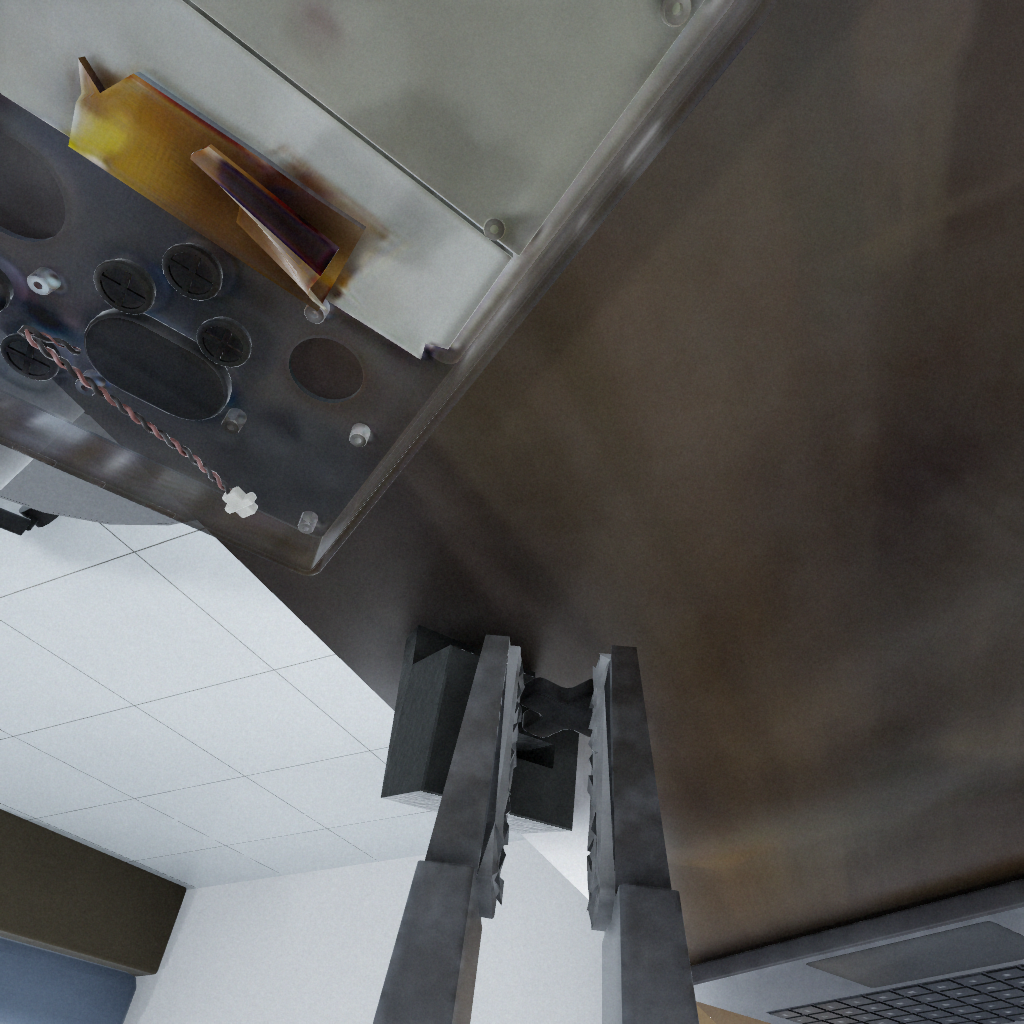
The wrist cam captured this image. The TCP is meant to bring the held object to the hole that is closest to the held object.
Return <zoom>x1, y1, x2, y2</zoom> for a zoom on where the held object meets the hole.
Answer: <zoom>390, 610, 620, 840</zoom>
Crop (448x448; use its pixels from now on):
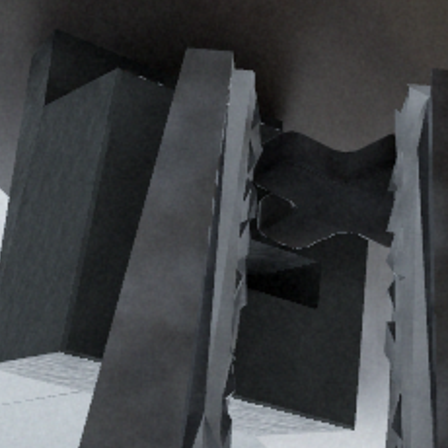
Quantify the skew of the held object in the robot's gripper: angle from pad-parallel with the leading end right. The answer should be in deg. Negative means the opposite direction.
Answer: -42
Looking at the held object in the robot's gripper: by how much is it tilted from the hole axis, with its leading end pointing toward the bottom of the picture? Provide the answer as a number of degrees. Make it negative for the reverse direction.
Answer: 7
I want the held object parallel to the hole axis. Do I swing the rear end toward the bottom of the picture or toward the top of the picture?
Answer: down
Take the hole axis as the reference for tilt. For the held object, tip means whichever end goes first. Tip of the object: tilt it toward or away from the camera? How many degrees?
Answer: Away, 10°
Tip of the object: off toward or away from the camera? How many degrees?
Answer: Toward, 10°
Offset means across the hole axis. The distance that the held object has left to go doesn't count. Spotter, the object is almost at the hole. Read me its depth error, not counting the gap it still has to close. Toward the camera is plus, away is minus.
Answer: +1 mm
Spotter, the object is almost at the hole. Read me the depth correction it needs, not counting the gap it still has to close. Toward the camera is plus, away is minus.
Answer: -1 mm
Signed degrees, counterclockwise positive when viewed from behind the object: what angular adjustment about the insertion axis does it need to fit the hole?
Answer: +3
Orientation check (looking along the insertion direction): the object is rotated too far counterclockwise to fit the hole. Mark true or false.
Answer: False
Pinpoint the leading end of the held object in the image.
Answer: (275, 226)
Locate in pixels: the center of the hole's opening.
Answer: (238, 259)
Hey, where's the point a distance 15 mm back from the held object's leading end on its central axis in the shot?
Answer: (375, 179)
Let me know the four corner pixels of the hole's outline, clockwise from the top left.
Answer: (154, 207), (321, 263), (317, 309), (145, 256)
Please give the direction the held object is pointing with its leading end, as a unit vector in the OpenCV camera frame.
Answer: [-0.66, 0.51, 0.55]
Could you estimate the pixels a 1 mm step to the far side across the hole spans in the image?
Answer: 7.3
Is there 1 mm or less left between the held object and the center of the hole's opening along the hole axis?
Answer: no
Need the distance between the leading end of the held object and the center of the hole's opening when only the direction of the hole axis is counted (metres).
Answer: 0.009 m
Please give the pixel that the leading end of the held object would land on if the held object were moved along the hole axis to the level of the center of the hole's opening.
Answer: (227, 239)
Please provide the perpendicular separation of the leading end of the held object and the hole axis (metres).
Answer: 0.002 m
